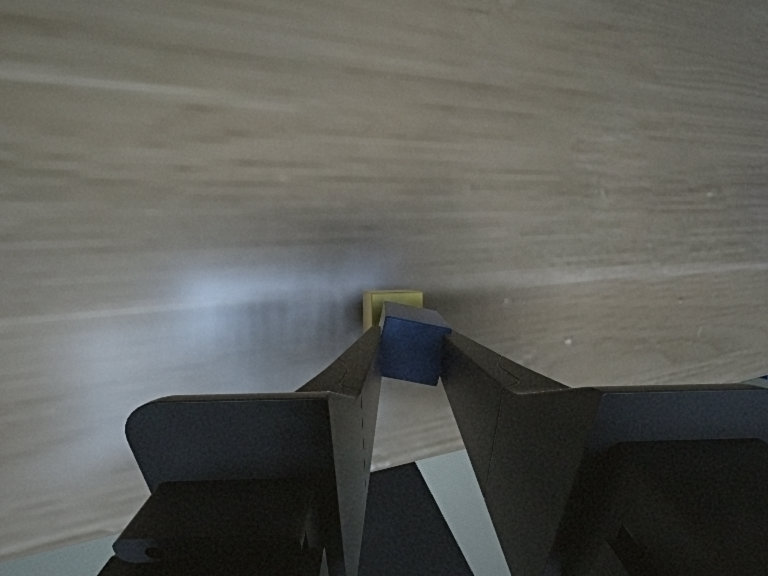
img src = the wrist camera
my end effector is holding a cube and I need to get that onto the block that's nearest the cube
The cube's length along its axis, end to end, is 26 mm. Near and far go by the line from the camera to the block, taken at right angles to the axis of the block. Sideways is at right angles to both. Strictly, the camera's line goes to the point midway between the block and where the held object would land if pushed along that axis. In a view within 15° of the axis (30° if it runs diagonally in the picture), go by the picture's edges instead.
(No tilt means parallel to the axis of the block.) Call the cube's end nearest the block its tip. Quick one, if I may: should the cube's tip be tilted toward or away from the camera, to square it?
Toward

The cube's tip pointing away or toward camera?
away

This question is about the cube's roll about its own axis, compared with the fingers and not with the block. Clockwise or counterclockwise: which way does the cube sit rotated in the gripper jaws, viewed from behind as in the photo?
Clockwise

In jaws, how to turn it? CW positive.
-13°

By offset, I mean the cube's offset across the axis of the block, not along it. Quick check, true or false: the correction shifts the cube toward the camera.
True

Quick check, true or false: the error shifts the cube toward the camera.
False

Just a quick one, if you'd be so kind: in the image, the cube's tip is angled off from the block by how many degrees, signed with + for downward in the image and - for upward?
-14°

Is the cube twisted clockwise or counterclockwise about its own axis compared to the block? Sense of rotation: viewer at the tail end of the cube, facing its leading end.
Clockwise

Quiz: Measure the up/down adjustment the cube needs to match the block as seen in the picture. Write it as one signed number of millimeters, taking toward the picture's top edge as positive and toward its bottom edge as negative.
+2.8 mm
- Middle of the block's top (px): (398, 319)
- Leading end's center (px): (405, 329)
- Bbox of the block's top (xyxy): [371, 291, 423, 348]
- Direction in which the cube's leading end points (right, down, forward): [-0.02, -0.18, 0.98]
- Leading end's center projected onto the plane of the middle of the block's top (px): (400, 326)
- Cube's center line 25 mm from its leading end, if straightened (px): (426, 342)
